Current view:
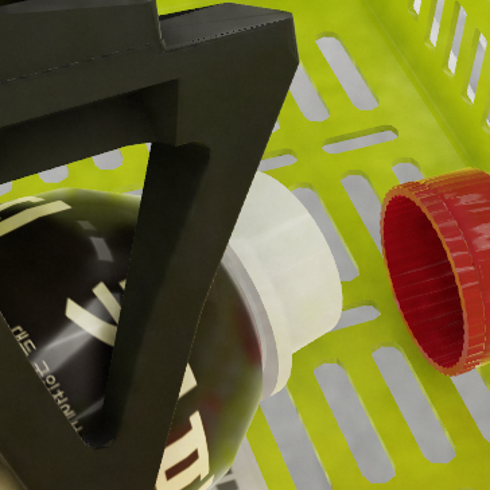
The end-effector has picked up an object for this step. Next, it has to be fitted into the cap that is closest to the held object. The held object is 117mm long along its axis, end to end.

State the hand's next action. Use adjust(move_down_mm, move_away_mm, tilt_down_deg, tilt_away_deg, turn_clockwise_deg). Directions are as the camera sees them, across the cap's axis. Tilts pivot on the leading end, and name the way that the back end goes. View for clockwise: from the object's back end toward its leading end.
adjust(13.2, 5.7, -12, 12, 0)
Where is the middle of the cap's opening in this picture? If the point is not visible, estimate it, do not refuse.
(422, 281)
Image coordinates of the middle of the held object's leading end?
(283, 253)
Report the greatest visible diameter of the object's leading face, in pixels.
181 px
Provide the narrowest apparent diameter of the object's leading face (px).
82 px
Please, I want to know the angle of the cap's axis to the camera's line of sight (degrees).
70°
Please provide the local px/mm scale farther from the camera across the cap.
1.7
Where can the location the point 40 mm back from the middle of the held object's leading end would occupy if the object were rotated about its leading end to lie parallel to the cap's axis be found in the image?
(74, 315)
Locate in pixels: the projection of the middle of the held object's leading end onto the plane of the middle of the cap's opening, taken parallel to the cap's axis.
(411, 214)
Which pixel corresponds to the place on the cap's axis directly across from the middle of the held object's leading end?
(296, 322)
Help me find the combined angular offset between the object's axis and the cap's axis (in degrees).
17°
